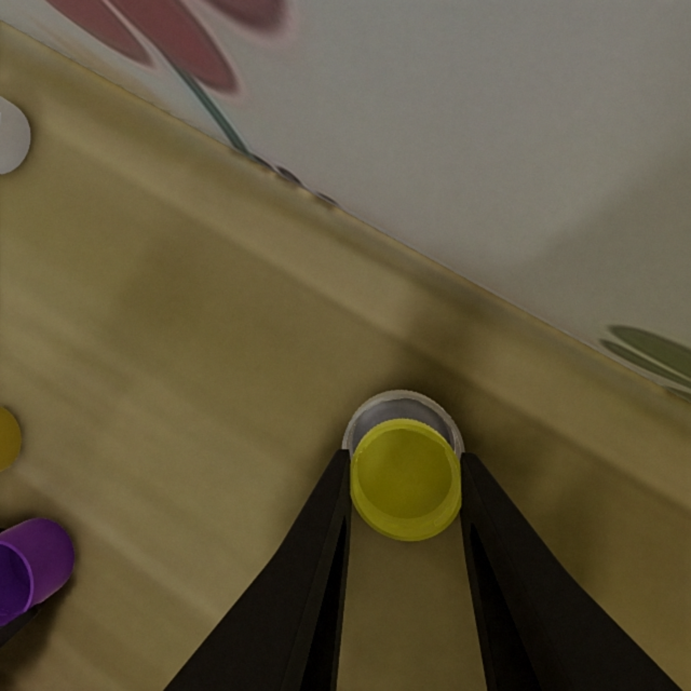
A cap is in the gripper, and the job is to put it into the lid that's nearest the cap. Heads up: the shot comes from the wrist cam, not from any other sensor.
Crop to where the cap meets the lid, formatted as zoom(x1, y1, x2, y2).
zoom(290, 340, 500, 550)
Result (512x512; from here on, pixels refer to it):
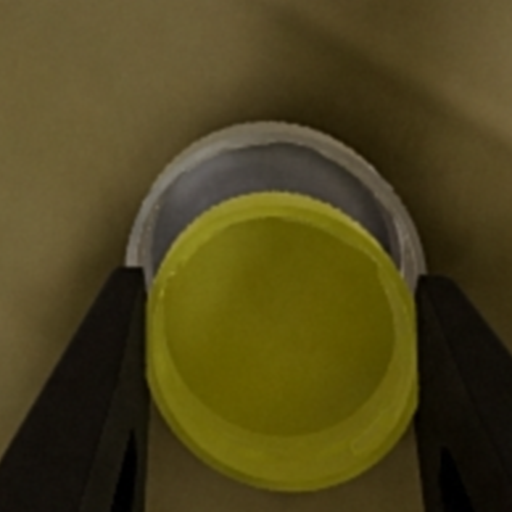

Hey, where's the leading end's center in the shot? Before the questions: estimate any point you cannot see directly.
[276, 314]

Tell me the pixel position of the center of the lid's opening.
[272, 280]

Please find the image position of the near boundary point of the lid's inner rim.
[253, 140]

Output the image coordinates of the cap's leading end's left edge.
[154, 325]

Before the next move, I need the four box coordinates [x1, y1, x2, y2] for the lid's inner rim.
[133, 140, 418, 420]

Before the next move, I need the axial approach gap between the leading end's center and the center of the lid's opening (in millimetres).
11 mm

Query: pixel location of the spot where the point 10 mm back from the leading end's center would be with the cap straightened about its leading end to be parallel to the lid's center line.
[281, 351]

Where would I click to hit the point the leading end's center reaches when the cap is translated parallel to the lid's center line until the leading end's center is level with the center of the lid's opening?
[272, 282]

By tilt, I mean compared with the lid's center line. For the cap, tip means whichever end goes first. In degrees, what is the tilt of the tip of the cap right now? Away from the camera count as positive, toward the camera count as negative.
+4°

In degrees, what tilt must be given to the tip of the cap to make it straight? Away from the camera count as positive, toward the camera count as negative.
-4°
